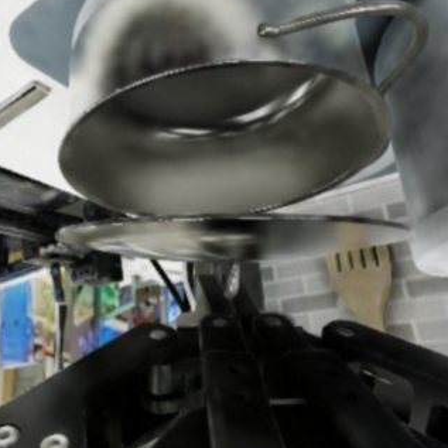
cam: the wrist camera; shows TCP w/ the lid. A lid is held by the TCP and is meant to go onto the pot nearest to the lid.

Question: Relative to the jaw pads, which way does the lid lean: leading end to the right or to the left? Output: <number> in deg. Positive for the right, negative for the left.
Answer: 0
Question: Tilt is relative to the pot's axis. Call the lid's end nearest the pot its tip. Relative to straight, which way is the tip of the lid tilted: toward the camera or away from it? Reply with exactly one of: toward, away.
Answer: toward
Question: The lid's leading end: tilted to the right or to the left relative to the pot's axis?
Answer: Right
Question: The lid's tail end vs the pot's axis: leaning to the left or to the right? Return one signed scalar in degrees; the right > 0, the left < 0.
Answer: -5
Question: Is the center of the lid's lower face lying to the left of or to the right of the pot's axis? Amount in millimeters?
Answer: 0.8 mm left
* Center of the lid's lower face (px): (223, 238)
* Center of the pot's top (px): (217, 167)
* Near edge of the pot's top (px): (207, 63)
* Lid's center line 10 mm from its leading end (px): (223, 265)
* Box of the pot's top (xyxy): [58, 60, 389, 221]
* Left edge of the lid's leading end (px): (66, 239)
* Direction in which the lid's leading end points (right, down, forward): [0.01, -0.99, 0.15]
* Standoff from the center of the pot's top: 28.5 mm
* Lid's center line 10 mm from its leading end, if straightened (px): (226, 265)
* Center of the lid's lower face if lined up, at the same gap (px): (225, 237)
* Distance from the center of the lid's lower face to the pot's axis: 0.9 mm
